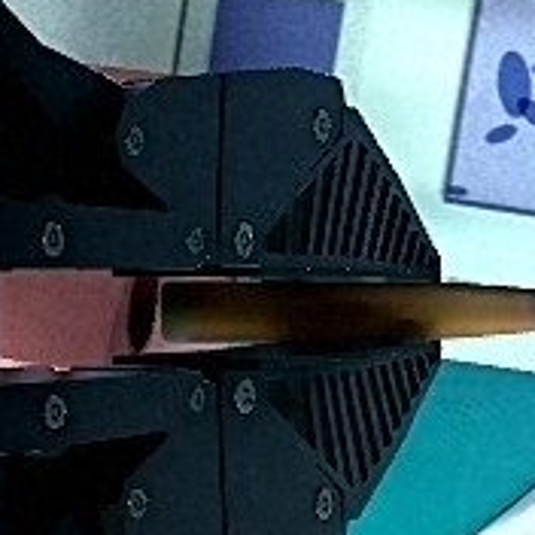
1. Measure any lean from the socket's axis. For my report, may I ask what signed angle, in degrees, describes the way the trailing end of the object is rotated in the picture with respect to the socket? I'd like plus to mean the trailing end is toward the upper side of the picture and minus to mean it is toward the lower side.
+8°

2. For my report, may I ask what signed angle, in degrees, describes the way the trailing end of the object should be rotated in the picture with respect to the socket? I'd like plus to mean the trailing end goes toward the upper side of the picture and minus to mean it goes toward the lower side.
-8°

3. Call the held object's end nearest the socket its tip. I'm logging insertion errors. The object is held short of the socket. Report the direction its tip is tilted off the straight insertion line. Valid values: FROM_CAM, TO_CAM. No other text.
TO_CAM
